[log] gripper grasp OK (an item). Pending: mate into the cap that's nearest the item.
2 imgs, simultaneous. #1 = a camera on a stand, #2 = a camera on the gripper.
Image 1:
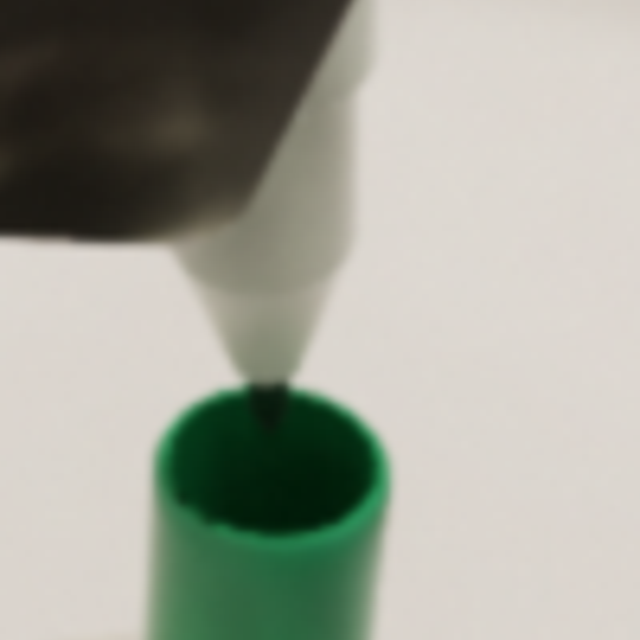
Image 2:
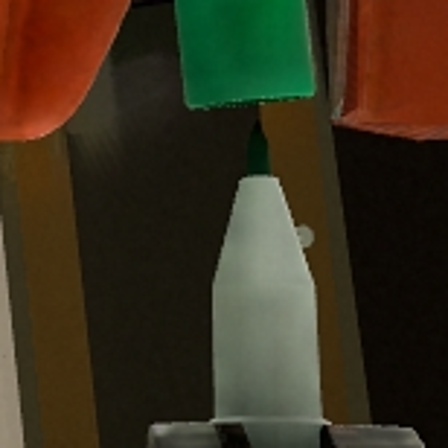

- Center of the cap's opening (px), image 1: [272, 462]
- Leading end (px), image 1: [270, 434]
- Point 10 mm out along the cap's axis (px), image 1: [287, 293]
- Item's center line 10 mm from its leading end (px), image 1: [264, 285]
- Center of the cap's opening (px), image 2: [250, 102]
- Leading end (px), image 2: [256, 118]
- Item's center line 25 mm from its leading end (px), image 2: [268, 424]
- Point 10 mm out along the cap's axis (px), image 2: [264, 222]
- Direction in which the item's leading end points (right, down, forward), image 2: [0.01, -0.97, 0.24]
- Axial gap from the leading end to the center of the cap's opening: 1 mm
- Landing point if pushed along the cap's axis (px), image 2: [254, 101]
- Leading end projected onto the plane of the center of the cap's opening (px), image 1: [268, 458]

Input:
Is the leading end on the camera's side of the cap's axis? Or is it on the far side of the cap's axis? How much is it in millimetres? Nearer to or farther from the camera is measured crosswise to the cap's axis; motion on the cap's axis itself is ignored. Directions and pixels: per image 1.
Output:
0 mm

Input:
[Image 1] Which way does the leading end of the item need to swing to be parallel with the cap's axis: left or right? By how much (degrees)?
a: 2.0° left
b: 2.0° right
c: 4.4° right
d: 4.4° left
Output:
d

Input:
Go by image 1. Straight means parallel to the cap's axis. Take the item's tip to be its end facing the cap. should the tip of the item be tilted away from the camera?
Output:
no

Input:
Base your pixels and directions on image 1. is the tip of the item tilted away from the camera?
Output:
yes
